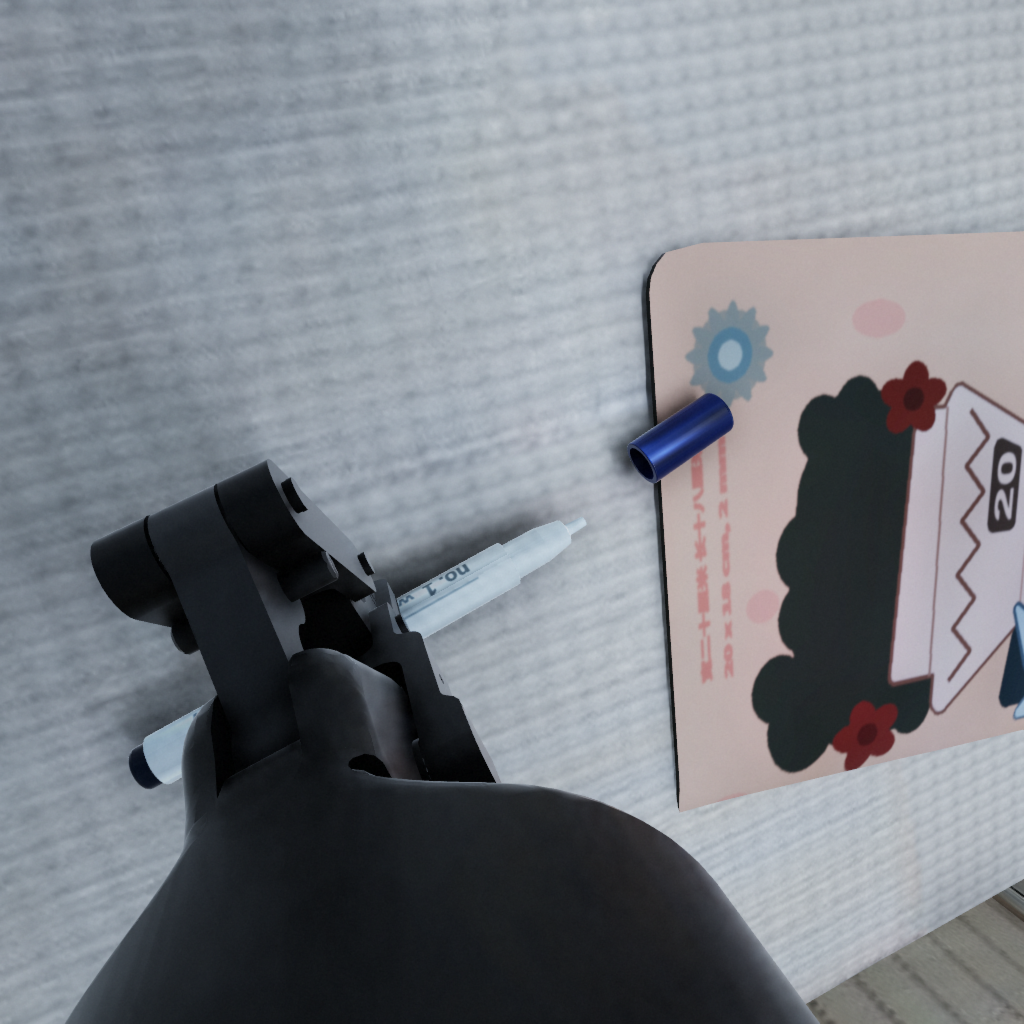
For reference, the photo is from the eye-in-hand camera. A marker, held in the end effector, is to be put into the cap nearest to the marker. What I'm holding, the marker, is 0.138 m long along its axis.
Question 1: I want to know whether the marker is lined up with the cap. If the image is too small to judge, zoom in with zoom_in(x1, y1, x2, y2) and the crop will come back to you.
zoom_in(490, 380, 720, 610)
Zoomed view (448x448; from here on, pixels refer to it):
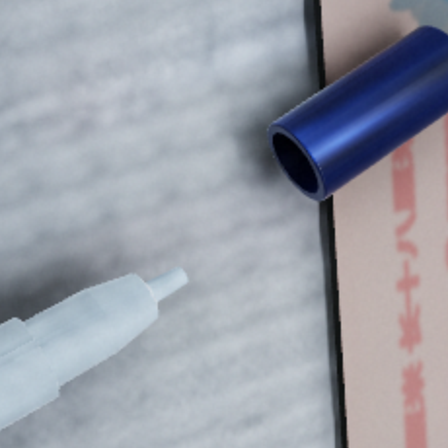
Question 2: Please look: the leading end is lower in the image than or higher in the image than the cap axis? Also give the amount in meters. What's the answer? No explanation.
lower, 0.0045 m
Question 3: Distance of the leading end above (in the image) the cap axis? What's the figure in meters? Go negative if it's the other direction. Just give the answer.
-0.0045
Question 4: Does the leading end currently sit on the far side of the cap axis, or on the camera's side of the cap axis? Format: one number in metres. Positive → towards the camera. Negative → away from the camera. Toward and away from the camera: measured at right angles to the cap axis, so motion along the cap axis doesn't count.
0.0025
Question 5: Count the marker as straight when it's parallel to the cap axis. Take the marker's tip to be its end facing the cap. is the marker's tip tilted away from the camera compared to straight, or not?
yes
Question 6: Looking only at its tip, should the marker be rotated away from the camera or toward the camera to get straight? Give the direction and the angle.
Toward the camera, 4°
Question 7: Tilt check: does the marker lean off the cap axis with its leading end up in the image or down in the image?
down
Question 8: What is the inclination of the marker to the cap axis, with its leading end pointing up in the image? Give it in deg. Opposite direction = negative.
-5
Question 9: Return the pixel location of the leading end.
[182, 274]
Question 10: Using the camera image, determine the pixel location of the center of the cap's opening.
[295, 163]
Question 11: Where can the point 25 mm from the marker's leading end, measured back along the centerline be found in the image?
[44, 352]
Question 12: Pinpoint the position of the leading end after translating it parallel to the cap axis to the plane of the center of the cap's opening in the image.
[316, 183]
